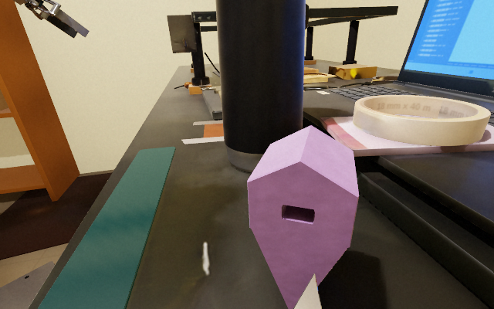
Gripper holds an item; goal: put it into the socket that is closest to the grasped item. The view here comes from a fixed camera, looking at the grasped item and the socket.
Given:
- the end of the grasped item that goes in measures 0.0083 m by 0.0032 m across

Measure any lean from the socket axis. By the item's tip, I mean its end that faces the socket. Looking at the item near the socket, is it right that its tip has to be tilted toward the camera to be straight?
No

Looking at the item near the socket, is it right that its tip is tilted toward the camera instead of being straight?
Yes

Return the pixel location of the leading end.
(313, 275)

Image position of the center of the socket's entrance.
(297, 214)

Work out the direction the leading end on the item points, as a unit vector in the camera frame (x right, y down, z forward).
[0.32, -0.53, 0.79]

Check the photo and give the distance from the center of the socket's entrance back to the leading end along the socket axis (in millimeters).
23 mm

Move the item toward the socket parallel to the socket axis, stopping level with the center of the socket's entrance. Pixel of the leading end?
(319, 220)
